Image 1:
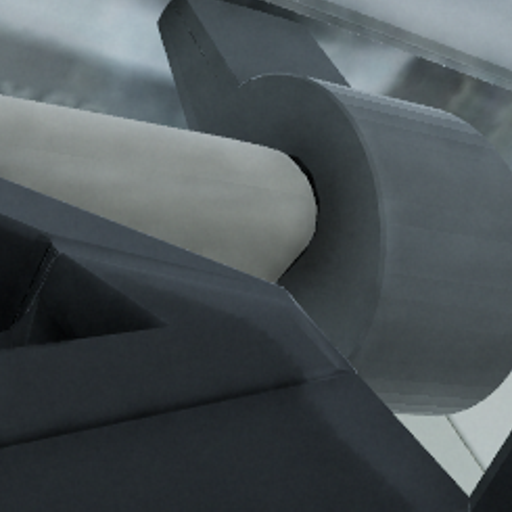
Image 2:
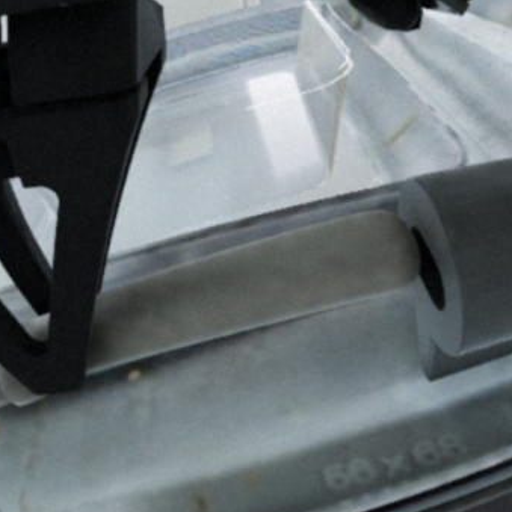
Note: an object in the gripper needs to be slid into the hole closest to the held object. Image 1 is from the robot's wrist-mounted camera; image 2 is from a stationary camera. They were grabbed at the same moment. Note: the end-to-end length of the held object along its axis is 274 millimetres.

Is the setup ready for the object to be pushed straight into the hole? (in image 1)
No. Move the object 7.3 mm to the far side. Then push it straight in.
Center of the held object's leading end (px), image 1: (285, 231)
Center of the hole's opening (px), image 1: (264, 228)
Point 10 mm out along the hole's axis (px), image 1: (214, 220)
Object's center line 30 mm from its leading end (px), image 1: (120, 205)
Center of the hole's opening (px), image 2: (426, 267)
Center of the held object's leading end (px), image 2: (412, 243)
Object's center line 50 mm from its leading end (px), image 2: (231, 294)
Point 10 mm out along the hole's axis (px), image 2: (391, 277)
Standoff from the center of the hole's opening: 2.0 mm
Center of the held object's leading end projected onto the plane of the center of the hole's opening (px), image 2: (419, 241)
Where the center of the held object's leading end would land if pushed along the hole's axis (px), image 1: (295, 233)
